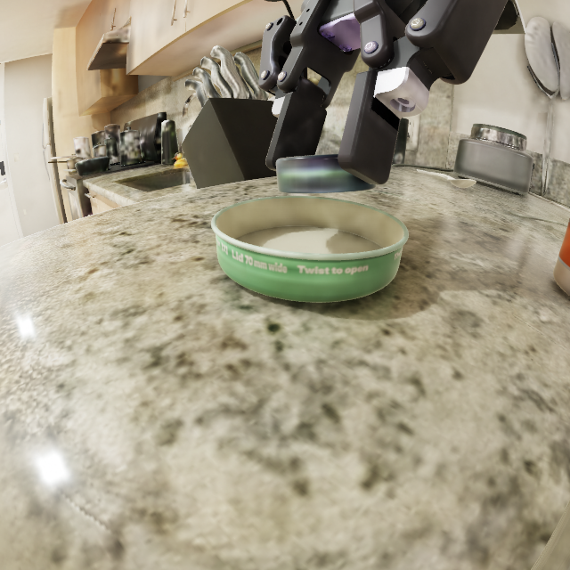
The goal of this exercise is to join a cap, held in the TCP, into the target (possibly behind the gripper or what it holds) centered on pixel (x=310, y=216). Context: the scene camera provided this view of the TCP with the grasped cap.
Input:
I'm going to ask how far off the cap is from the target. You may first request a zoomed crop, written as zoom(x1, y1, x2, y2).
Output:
zoom(170, 60, 500, 390)
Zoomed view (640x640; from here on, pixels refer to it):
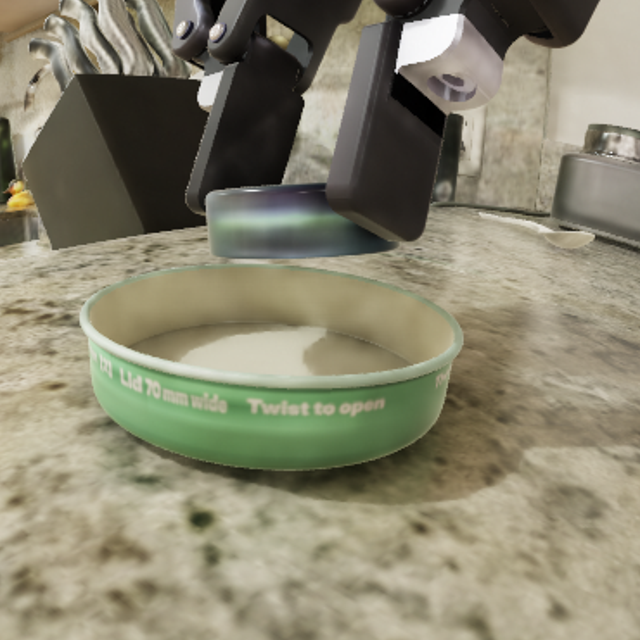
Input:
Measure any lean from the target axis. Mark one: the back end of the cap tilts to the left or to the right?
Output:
left
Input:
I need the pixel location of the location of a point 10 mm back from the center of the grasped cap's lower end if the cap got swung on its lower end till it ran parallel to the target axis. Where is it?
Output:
(308, 202)
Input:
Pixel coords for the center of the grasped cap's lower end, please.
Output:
(305, 248)
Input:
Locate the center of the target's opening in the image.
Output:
(272, 303)
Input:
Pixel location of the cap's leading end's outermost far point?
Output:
(304, 241)
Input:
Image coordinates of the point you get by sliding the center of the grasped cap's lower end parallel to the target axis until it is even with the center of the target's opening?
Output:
(302, 287)
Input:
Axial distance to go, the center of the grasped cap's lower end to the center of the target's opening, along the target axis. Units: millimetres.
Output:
8.6 mm
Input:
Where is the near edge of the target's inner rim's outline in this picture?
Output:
(261, 372)
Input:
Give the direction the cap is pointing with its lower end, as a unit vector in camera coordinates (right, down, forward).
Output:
[0.09, 0.91, 0.40]
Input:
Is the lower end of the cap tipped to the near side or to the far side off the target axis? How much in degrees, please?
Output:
near side, 5°
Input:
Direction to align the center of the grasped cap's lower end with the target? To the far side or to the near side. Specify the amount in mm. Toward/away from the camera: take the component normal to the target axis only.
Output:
near side, 14.1 mm
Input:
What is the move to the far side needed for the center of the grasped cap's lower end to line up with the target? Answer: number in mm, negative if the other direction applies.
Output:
-14.1
